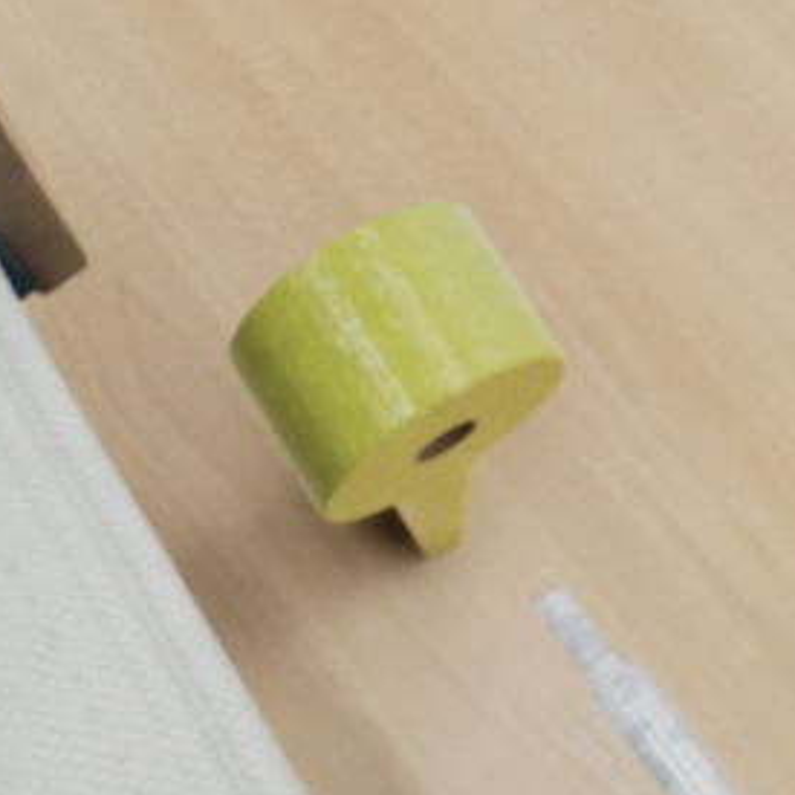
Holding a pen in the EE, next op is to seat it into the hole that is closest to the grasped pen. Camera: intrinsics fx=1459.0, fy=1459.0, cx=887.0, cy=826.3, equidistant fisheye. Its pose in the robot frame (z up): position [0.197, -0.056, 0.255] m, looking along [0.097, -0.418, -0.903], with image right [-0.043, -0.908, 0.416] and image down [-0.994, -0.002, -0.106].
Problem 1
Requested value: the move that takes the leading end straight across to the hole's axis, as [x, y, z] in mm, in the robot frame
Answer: [0.4, -0.6, -2.4]

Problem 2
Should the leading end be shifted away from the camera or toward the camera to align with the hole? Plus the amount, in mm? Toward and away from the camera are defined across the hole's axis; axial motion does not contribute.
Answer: Away, 2.5 mm

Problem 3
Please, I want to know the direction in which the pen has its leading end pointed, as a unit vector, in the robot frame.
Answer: [0.81, 0.55, -0.22]

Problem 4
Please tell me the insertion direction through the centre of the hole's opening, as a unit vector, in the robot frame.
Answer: [0.83, 0.55, 0.00]

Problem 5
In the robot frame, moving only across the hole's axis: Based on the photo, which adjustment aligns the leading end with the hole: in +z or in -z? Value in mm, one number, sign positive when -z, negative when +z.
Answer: 2.4

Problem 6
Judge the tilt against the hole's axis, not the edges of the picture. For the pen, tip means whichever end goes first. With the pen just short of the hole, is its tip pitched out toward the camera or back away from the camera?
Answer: Back away from the camera

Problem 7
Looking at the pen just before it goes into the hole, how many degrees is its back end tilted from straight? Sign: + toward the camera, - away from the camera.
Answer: +11.9°

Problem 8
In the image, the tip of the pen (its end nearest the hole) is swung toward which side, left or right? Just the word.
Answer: left
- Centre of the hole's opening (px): x=446, y=441
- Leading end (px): x=535, y=581
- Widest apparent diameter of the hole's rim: 69 px
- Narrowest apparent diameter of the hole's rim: 16 px
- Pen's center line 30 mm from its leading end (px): x=675, y=762
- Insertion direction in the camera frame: [-0.54, -0.83, -0.15]
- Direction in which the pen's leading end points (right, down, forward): [-0.62, -0.78, 0.05]

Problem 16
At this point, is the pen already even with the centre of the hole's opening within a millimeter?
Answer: No
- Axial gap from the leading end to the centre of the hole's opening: 22.7 mm
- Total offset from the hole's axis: 2.5 mm
